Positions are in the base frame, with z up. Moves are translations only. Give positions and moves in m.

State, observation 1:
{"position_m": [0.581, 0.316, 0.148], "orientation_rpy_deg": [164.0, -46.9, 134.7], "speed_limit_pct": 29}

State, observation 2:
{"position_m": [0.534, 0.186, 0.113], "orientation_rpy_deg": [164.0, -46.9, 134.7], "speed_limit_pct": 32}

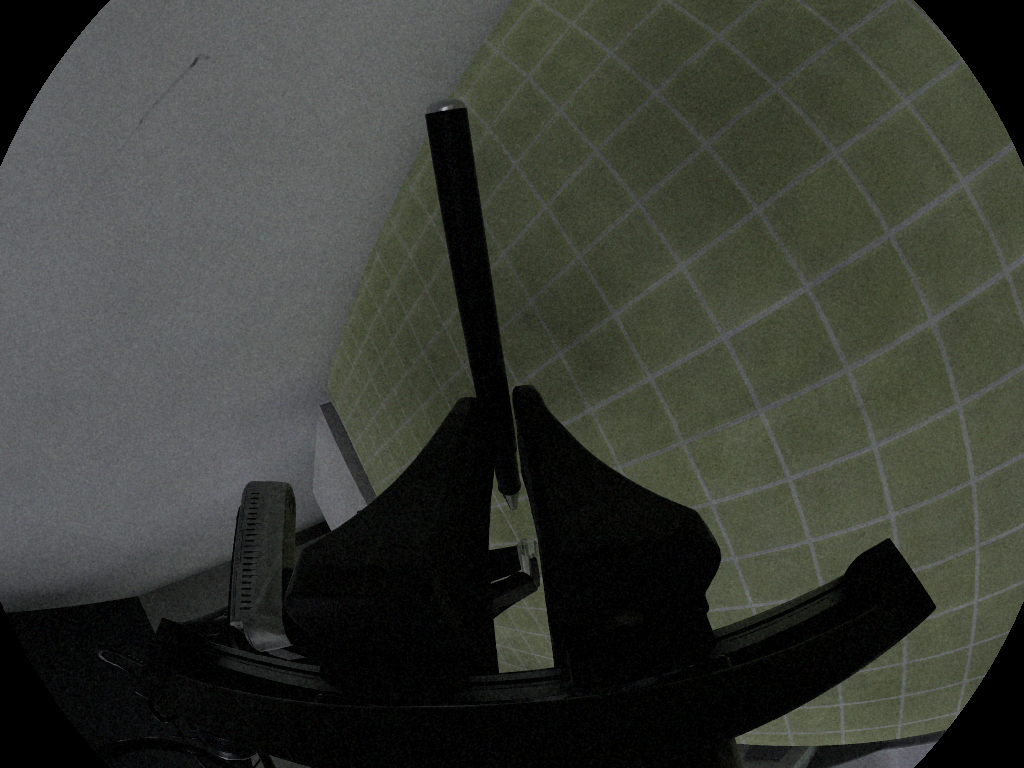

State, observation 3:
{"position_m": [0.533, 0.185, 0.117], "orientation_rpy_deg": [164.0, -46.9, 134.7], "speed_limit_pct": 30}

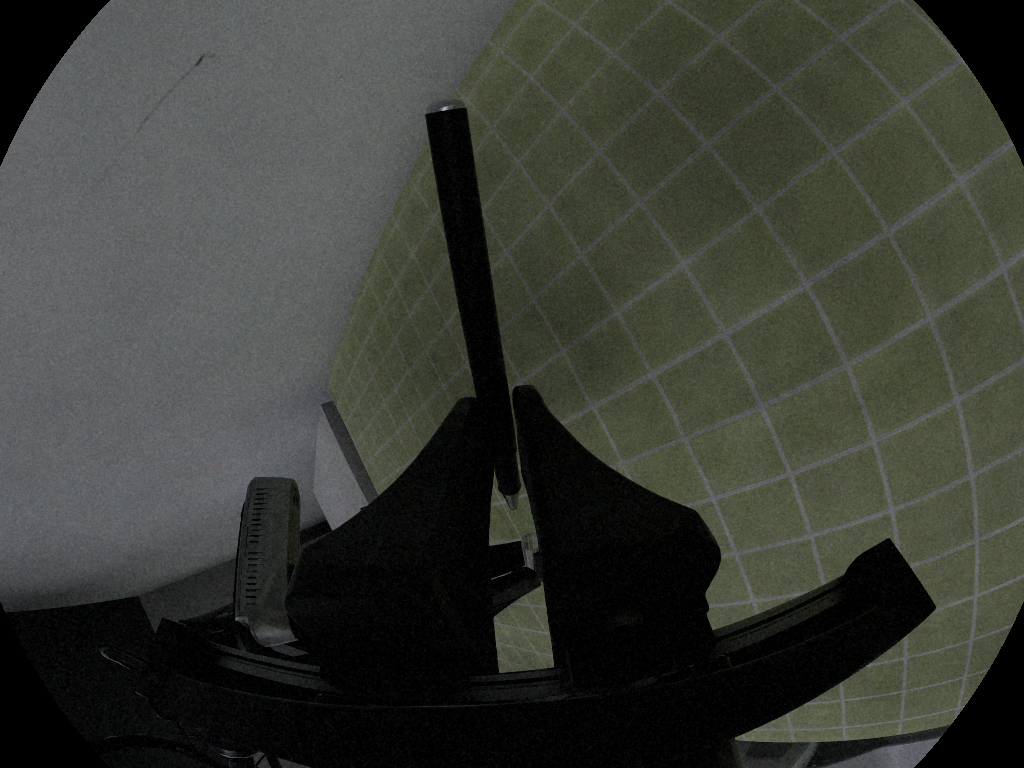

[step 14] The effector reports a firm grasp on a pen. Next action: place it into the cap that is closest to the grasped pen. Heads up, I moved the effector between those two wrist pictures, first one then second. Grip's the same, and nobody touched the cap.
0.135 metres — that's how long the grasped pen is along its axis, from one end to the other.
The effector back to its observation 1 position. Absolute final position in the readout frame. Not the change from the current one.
[0.581, 0.316, 0.148]
